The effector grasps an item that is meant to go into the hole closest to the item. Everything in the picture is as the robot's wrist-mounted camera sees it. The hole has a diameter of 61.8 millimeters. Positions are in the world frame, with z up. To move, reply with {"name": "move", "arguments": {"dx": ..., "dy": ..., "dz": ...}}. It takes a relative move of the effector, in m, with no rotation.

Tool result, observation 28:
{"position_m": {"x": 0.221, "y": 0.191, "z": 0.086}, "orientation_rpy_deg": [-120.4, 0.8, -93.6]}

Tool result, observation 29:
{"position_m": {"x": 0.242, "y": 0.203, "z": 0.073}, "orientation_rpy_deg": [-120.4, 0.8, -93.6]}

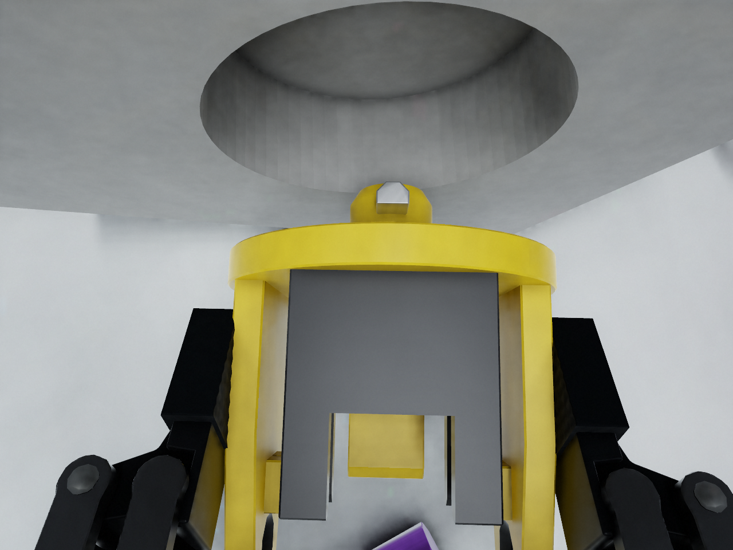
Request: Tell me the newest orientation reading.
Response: [-120.4, 0.8, -93.6]

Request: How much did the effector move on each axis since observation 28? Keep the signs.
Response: {"x": 0.021, "y": 0.012, "z": -0.013}

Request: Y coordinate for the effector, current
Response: 0.203 m
